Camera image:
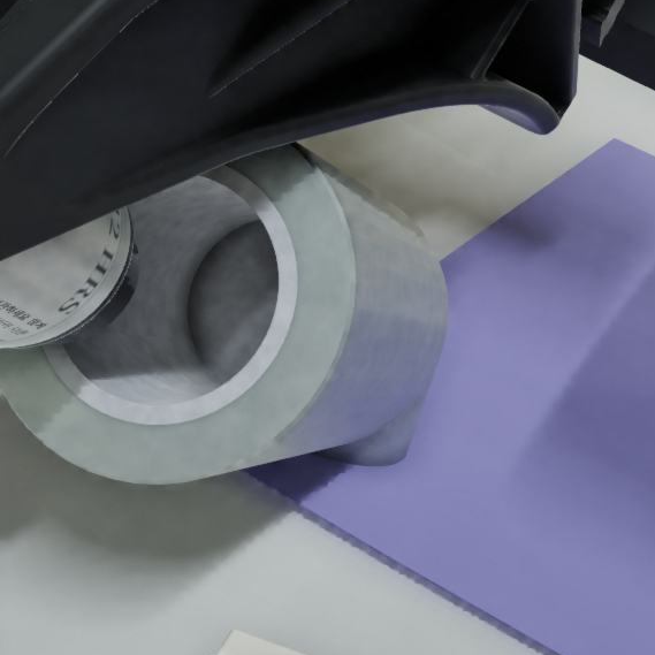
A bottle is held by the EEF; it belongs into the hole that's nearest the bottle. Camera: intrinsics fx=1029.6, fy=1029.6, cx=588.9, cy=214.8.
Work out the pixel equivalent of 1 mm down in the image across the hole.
8.0
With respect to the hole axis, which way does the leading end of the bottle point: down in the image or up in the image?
Down
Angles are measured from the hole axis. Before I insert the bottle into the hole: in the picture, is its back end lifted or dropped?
Lifted
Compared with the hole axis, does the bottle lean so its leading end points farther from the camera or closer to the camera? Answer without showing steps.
Farther
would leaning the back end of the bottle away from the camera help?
yes
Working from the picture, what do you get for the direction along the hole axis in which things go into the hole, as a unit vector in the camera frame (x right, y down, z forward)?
[0.06, 0.15, 0.99]
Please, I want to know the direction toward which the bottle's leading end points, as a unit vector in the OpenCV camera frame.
[-0.04, 0.35, 0.94]
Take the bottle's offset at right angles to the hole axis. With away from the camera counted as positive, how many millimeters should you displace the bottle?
-10.8 mm
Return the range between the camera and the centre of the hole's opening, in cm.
14.2 cm
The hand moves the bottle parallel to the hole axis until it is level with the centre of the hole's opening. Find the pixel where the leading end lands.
[83, 277]
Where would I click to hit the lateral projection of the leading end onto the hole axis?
[150, 284]
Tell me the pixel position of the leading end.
[67, 274]
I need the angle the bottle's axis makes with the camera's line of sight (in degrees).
29.5°
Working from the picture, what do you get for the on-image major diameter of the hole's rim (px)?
238 px
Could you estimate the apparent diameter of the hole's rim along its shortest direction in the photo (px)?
220 px
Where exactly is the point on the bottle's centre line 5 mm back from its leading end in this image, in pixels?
[48, 262]
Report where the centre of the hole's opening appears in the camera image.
[164, 287]
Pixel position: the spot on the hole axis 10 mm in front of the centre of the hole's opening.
[124, 280]
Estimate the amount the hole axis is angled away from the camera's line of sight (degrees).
26.2°
